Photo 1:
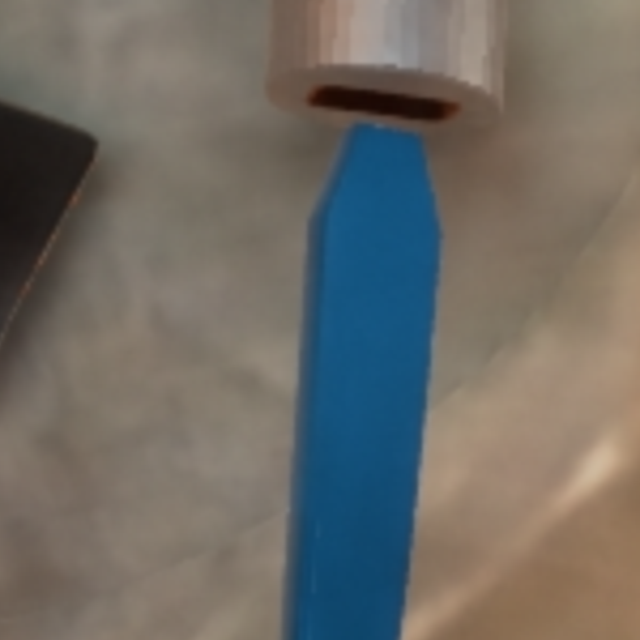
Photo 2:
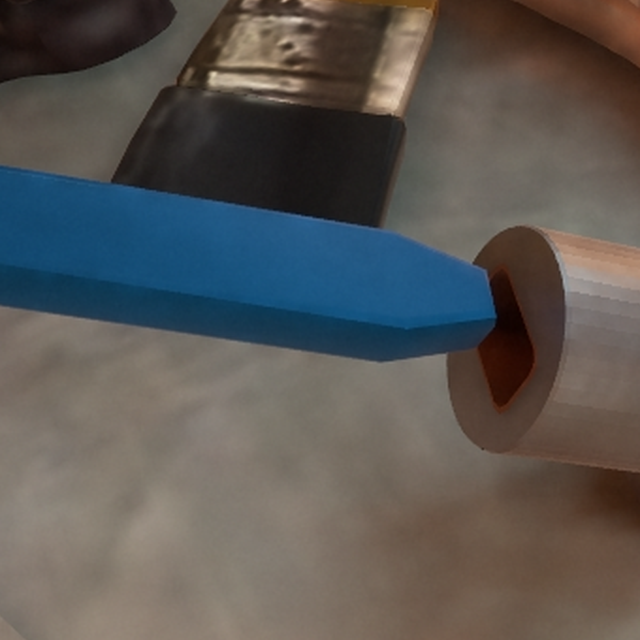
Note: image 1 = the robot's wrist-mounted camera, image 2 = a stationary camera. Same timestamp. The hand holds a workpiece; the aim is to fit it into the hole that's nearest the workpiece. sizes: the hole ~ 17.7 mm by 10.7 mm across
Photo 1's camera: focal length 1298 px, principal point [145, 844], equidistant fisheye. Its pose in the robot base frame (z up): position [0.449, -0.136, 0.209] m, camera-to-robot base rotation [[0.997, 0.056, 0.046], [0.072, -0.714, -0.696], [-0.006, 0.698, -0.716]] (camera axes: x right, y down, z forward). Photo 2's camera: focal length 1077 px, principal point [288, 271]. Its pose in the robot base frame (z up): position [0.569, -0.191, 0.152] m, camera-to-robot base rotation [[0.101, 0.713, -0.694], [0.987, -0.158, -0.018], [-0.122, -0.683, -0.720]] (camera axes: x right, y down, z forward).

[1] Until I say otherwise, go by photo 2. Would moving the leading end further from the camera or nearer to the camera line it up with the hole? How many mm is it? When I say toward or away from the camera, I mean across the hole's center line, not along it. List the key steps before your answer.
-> Photo 2: leading end at [480, 310], hole at [500, 336]
Photo 1: leading end at [381, 130], hole at [382, 104]
Let g be the gap along the axis, d the offset away from photo 2's camera, and s the offset downward in photo 2
s ≈ -2.9 mm
In photo 2 it looks 3.1 mm out along the axis: 0.87 g + 0.49 d + 0.01 s = 3.1
In photo 1 it looks 0.0 mm across the axis (right is positive): -0.84 d + 0.55 s = 0.0
Solving: g = 4.7 mm, d = -1.9 mm
Answer: 1.9 mm further
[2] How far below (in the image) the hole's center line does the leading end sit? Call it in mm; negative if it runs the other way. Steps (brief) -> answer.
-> Leading end at [480, 310], hole at [500, 336]
Gap along the axis ≈ 4.6 mm
Pushed straight in, it lands at [511, 316]
Its miss has a component of 22.0 px toward the top of the picture
Scale that way ≈ 7.67 px/mm
Offset = 22.0 / 7.67 = 2.9 mm
Answer: -2.9
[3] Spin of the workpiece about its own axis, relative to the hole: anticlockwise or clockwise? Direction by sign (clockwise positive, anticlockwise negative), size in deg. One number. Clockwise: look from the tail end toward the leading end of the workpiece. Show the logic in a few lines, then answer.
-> Across its leading end, its midline runs from [474, 282] to [486, 340]
Matched to the hole, that would run from [472, 285] to [488, 337]
So it's rolled about 8° clockwise
Answer: 8
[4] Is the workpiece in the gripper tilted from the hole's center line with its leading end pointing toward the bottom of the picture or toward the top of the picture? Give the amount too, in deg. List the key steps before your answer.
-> Leading end at [480, 310]
50 mm back along its center line: [91, 250]
If it were straight, that would be at [93, 241]
The difference has a component of 8.3 px toward the bottom of the picture
At about 8.76 px/mm, that's 8.3 / 8.76 = 0.9 mm
Its tail end leans asin(0.9 / 50) = 1° that way, so its leading end points toward the top of the picture
Answer: 1° up
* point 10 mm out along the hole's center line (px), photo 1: [378, 176]
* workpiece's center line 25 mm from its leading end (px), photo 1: [368, 322]
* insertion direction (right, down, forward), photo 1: [0.07, -0.95, -0.30]
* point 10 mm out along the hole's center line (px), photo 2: [432, 325]
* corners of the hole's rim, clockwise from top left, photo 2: [503, 261], [538, 362], [498, 415], [467, 314]
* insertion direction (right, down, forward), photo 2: [0.94, 0.17, 0.31]
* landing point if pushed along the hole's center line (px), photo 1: [383, 96]
